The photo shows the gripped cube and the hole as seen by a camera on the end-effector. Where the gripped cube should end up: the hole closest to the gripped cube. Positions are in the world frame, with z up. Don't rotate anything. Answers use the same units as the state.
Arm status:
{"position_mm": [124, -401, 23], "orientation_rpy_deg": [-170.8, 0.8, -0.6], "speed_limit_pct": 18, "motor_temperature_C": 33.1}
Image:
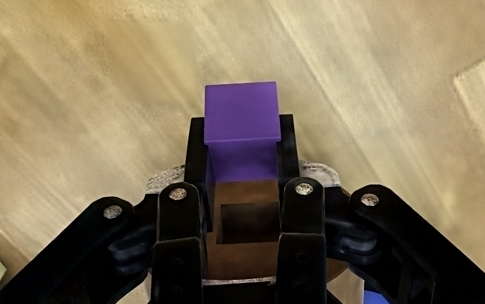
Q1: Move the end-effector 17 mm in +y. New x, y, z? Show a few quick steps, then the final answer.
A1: Now at [124, -401, 23]
Move by [0, 17, 0]
x: 124 + 0 = 124
y: -401 + 17 = -384
z: 23 + 0 = 23
=> [124, -384, 23]
